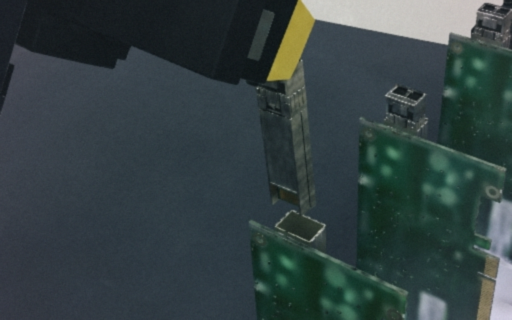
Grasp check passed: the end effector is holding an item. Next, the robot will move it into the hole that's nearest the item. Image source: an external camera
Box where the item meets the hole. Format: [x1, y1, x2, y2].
[170, 80, 400, 310]
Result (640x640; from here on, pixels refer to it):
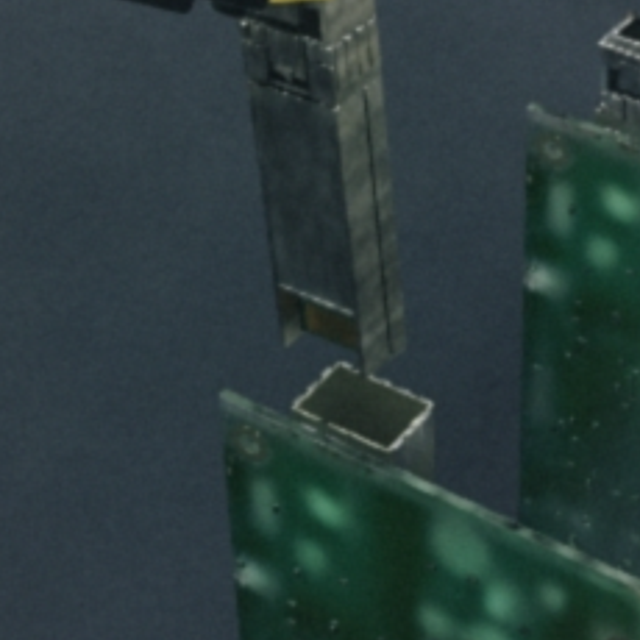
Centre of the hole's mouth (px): (362, 406)
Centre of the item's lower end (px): (344, 349)
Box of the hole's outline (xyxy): [294, 364, 431, 450]
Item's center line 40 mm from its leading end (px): (312, 74)
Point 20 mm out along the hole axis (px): (358, 283)
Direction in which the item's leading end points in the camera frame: [0.11, 0.82, 0.56]
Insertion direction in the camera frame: [0.06, 0.78, 0.62]
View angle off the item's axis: 52°
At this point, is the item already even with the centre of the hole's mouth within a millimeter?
No
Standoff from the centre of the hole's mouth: 7.9 mm
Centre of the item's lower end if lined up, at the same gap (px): (361, 359)
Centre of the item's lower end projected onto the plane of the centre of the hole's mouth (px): (346, 397)
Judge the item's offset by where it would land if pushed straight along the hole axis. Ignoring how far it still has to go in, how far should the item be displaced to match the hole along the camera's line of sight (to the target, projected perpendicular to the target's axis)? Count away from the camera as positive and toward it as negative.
-1.8 mm
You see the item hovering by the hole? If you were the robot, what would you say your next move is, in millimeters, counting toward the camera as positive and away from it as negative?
+1.8 mm
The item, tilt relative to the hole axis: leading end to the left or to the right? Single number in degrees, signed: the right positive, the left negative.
3
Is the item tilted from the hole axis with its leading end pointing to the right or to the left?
Right
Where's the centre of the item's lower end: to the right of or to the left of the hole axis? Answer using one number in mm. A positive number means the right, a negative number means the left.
-2.0
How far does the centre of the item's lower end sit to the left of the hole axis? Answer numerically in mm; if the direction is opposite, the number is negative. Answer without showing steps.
2.0
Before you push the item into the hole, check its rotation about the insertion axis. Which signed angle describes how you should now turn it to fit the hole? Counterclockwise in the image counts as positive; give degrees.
+3°
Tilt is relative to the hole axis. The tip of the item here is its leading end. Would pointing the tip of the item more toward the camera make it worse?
Yes
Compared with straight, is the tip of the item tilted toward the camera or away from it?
The tip is tilted 4° toward the camera.
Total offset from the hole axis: 2.7 mm
